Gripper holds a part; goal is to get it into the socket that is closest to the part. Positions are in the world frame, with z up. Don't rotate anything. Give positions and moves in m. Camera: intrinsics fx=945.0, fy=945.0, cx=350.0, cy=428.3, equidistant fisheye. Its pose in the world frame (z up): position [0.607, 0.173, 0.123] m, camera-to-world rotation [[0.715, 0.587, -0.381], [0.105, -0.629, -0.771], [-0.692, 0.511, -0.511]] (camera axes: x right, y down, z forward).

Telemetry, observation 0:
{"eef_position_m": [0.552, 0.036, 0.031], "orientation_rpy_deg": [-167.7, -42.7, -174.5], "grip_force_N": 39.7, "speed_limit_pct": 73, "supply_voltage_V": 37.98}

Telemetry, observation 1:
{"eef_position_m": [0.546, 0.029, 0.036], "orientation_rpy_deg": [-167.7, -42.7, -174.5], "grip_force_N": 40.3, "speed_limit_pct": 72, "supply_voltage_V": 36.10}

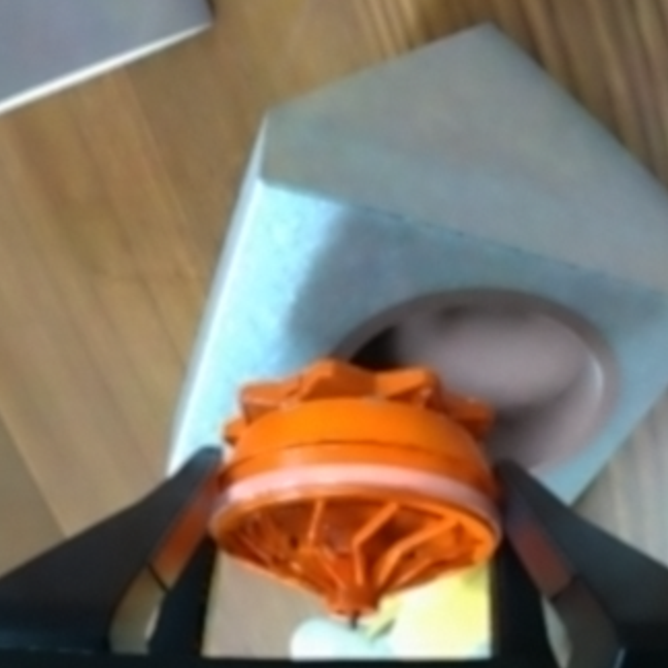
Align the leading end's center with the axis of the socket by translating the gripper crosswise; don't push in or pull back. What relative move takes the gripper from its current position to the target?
[0.017, -0.008, -0.017]
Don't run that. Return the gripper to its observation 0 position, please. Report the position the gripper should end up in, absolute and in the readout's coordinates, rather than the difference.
[0.552, 0.036, 0.031]
